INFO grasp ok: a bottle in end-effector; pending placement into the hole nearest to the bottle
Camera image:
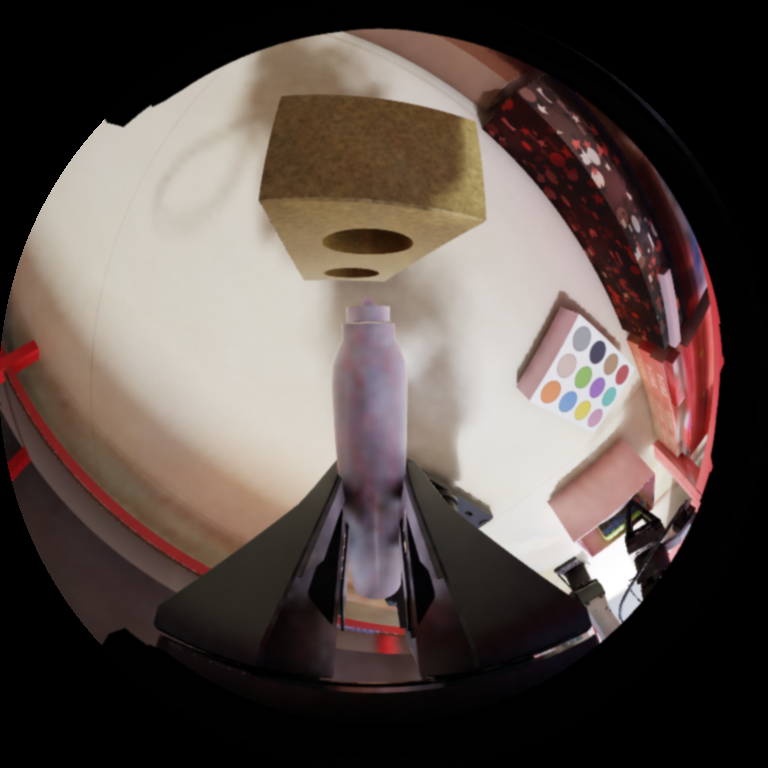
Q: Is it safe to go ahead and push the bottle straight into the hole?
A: No. Move the bottle 1.7 mm further from the camera. Then guide it straight in.

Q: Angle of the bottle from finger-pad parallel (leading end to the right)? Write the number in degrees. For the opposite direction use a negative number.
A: 0

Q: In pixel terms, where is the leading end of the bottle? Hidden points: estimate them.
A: (368, 296)

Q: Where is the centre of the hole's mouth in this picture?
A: (367, 243)

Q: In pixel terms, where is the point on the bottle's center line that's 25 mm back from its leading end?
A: (369, 380)

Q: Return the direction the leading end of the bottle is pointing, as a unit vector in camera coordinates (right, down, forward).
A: [-0.01, -0.98, -0.22]

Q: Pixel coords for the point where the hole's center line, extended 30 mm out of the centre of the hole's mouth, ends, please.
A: (365, 340)
